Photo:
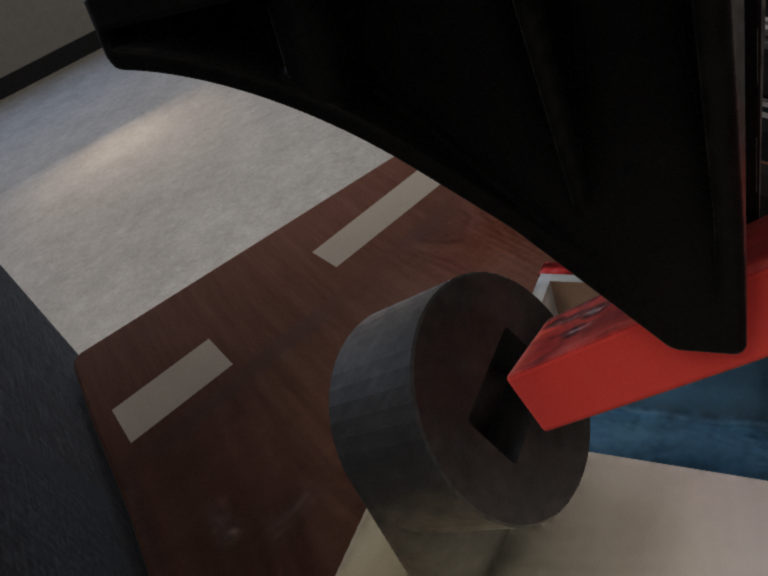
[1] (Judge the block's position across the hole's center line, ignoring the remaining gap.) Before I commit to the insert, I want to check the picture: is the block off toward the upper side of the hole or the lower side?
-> It's off toward the upper side in the picture.
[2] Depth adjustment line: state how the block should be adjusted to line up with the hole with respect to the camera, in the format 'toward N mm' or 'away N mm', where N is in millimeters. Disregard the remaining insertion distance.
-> toward 6.2 mm
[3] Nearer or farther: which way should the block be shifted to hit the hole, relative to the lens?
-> Nearer
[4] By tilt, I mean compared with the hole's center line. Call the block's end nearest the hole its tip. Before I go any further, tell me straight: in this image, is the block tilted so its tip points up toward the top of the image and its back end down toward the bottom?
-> No
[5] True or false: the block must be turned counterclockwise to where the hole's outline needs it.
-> True
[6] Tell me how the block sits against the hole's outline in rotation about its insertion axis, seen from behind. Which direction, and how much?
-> Clockwise, 17 degrees
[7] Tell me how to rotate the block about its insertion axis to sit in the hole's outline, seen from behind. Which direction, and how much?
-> Counterclockwise, 17 degrees
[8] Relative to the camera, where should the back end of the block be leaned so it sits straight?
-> Toward the camera
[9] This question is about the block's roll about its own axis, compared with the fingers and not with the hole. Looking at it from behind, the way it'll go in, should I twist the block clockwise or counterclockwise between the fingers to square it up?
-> counterclockwise
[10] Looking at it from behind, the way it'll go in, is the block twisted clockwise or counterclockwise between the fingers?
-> clockwise
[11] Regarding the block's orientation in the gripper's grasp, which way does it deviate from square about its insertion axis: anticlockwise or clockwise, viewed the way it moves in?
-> Clockwise
